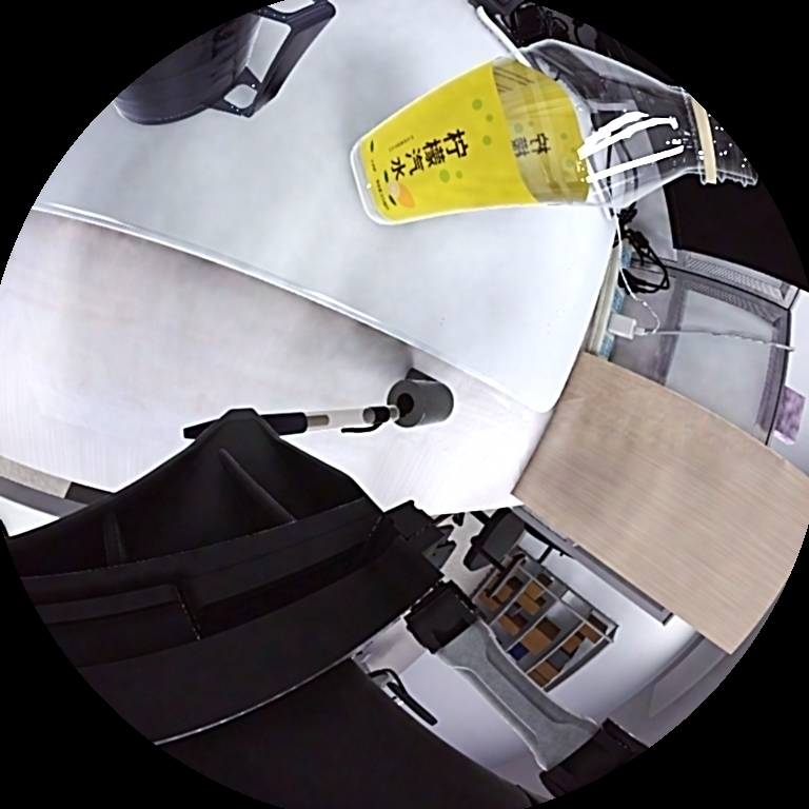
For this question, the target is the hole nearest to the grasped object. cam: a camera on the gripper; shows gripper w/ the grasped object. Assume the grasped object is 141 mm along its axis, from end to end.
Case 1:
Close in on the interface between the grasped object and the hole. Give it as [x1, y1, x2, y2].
[320, 350, 430, 460]
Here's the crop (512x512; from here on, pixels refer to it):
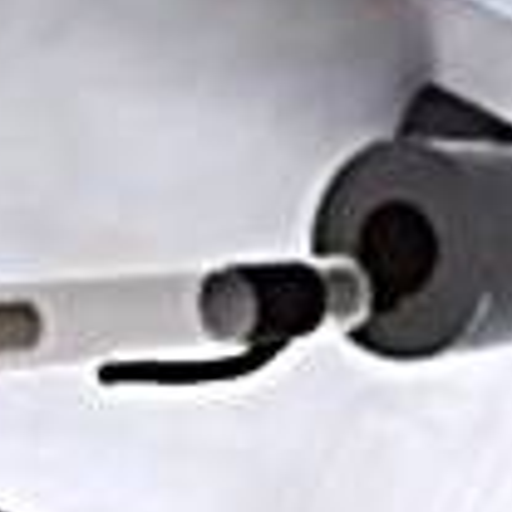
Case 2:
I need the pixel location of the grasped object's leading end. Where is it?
x=384, y=289
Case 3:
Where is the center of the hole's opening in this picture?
x=396, y=251
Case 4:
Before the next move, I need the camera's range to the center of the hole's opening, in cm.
20.3 cm
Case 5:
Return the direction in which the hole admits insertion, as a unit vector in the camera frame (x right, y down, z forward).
[0.59, -0.03, 0.81]
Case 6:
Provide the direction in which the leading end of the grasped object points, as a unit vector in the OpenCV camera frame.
[0.60, -0.04, 0.80]
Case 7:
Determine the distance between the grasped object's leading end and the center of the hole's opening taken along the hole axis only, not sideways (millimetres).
0 mm
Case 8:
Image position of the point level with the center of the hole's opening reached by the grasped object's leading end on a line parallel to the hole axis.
x=386, y=289
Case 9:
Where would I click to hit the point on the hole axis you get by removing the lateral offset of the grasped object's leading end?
x=394, y=251
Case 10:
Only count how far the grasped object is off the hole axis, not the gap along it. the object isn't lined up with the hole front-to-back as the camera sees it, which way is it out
back, away from the camera
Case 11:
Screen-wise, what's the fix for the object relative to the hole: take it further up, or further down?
Take it further up on the screen.
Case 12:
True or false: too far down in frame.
True
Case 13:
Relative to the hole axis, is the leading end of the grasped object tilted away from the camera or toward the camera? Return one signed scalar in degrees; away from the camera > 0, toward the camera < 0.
-1
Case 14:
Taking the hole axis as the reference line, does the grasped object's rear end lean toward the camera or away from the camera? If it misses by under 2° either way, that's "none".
none
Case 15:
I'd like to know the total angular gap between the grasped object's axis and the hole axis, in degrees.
1°
